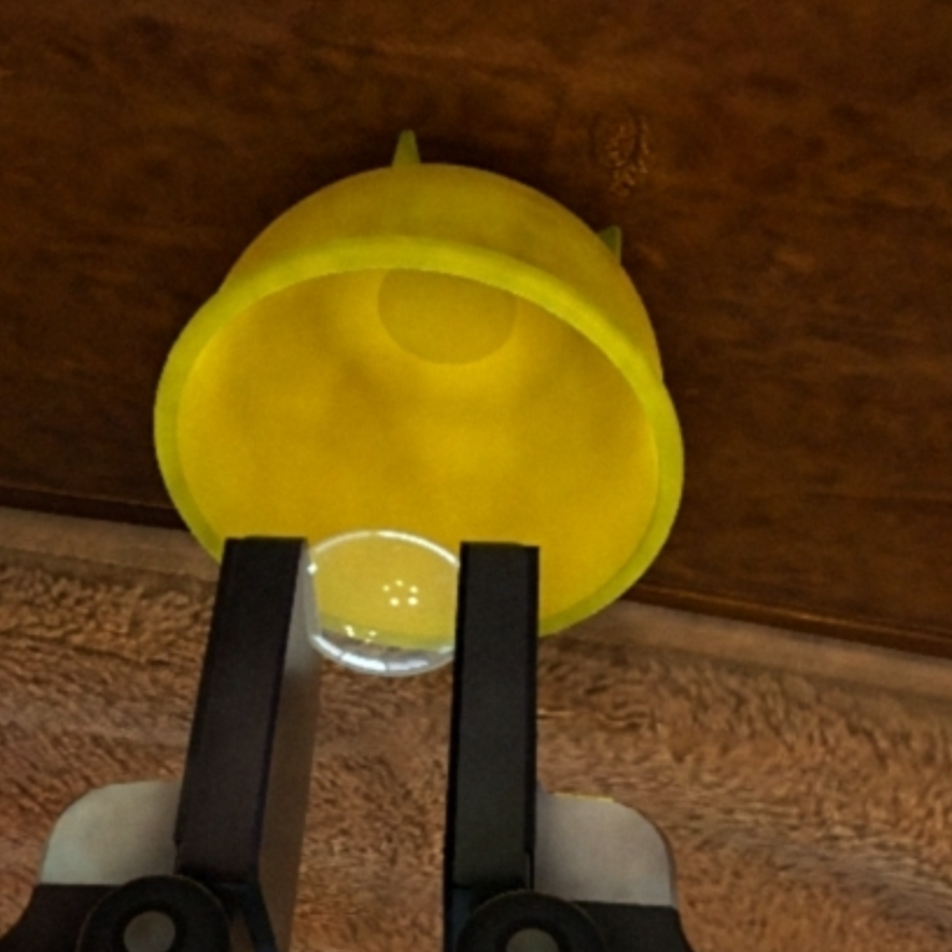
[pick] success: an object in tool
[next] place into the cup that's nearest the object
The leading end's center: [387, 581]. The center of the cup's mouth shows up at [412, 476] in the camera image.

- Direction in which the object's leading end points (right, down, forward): [0.06, -0.77, 0.64]
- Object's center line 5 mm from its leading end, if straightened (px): [380, 617]
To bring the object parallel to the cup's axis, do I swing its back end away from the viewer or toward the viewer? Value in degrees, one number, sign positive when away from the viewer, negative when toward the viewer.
-3
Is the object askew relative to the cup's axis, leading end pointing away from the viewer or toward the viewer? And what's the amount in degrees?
3° toward
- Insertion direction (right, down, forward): [0.13, -0.72, 0.68]
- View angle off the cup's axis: 42°
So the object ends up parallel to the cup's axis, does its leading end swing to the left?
No
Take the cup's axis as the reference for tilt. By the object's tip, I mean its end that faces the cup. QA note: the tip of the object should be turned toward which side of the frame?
Right
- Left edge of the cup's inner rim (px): [174, 428]
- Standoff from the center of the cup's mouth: 21.5 mm
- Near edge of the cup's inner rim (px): [453, 275]
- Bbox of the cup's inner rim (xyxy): [176, 269, 657, 639]
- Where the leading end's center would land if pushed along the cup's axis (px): [415, 443]
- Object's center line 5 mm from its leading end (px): [383, 620]
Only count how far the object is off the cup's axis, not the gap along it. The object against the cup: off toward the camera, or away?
toward the camera
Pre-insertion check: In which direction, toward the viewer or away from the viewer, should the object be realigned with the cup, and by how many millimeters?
Away from the viewer, 4.9 mm
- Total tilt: 5°
